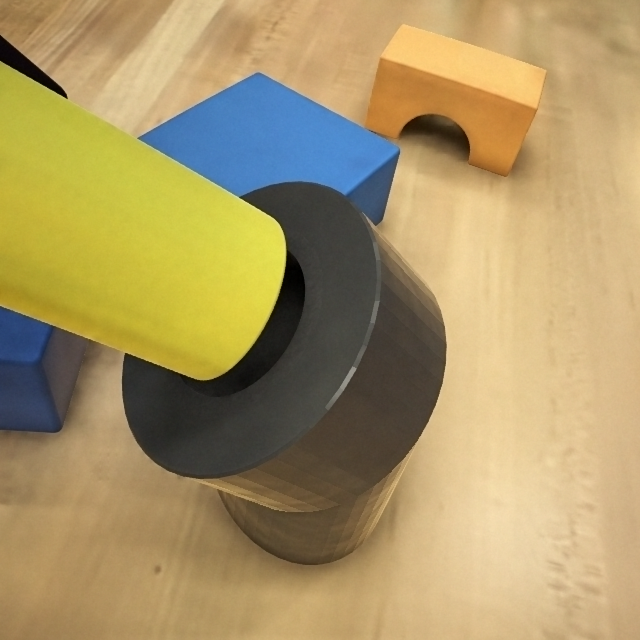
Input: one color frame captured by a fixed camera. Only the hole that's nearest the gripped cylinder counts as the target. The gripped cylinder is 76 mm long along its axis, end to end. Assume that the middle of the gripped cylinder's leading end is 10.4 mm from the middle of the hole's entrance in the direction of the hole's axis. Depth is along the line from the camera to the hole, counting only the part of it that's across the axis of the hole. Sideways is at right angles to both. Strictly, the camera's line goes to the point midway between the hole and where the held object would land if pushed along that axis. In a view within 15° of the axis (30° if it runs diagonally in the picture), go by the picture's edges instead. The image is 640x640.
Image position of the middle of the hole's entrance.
(236, 316)

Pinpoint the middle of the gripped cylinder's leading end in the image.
(232, 297)

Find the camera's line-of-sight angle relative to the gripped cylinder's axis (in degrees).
63°

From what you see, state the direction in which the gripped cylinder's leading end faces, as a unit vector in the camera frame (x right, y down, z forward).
[0.73, 0.37, 0.57]

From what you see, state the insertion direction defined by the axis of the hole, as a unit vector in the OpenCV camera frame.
[0.54, 0.42, 0.73]

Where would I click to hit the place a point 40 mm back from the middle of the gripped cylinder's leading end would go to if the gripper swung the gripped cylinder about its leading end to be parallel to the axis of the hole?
(88, 195)

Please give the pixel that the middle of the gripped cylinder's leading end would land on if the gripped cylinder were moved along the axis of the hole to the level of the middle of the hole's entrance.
(261, 317)

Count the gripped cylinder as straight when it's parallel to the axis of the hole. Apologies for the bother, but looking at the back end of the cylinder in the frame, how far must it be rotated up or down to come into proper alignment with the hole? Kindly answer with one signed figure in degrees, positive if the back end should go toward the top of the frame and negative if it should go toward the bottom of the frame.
+8°

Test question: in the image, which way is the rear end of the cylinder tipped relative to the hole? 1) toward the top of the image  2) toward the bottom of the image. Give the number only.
2

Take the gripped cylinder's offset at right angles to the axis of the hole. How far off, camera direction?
7 mm too close to the camera.

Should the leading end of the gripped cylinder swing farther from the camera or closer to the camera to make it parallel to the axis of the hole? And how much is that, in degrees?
Farther, 12°

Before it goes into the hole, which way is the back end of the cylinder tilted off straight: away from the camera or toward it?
The back end is tilted 12° away from the camera.
